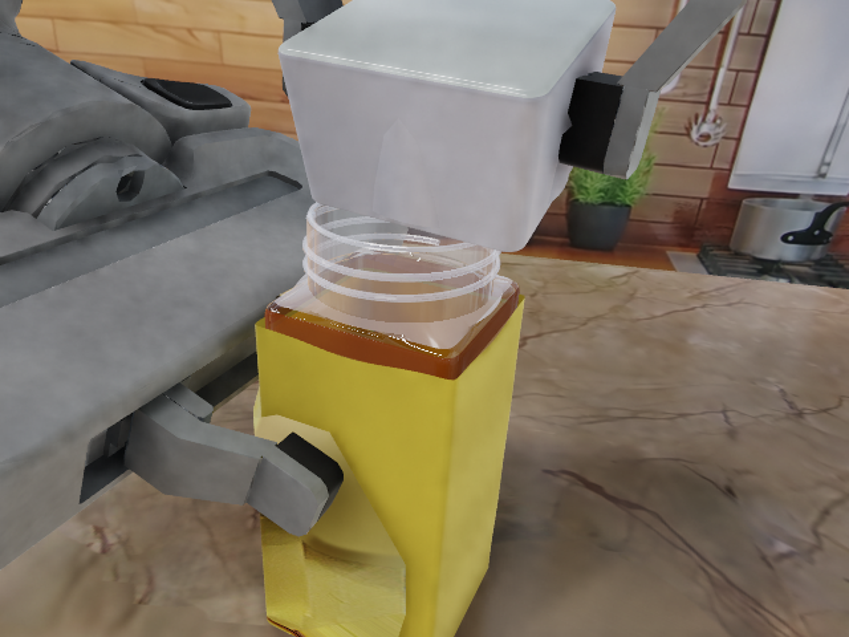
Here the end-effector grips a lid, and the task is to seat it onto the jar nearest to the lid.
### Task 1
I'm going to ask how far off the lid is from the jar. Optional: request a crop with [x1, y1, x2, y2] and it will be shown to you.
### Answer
[280, 0, 740, 460]
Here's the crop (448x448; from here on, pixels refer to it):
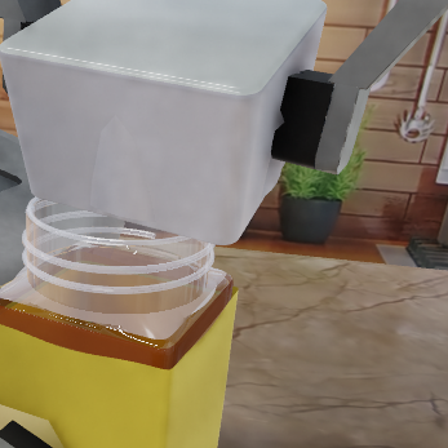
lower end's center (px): [169, 166]
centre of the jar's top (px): [120, 208]
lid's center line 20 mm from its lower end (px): [170, 88]
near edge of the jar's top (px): [115, 241]
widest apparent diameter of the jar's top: 188 px
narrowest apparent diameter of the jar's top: 58 px
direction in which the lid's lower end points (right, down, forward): [0.01, 0.74, 0.67]
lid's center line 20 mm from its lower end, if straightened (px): [176, 81]
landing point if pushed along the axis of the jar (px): [165, 213]
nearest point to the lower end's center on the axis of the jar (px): [123, 161]
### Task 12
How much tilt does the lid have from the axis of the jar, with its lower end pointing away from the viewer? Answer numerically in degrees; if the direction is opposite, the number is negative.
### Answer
16
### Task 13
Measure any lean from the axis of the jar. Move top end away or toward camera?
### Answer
away
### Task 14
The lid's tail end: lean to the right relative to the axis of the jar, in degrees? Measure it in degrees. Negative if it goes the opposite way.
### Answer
-4
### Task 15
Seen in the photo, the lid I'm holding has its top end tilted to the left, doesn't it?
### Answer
Yes
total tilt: 17°
